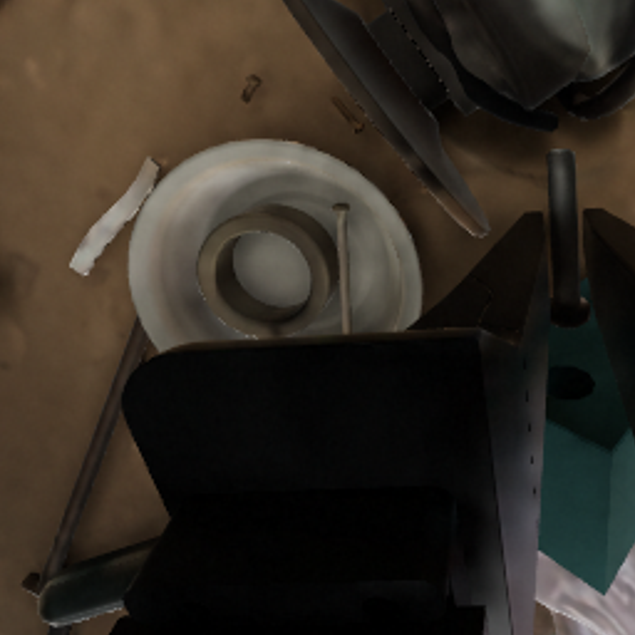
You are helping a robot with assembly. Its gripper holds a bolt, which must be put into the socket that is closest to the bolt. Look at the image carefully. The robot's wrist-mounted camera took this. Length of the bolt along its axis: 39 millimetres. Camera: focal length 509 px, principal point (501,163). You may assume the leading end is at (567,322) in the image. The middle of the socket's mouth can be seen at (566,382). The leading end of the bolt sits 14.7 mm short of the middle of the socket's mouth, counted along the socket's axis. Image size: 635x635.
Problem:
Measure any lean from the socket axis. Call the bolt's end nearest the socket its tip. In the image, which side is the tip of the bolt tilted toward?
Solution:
Right

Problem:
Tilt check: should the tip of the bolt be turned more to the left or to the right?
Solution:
left

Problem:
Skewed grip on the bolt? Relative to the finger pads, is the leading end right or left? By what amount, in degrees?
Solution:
Left, 1°

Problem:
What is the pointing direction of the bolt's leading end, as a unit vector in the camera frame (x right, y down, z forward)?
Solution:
[0.06, 0.98, 0.20]

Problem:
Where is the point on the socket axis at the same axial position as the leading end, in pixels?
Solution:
(568,323)

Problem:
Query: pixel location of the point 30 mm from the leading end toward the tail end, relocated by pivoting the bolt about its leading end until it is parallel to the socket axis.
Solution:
(572,192)

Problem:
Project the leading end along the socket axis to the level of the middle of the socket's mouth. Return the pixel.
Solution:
(566,380)

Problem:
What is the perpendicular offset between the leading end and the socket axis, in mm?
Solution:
0.4 mm
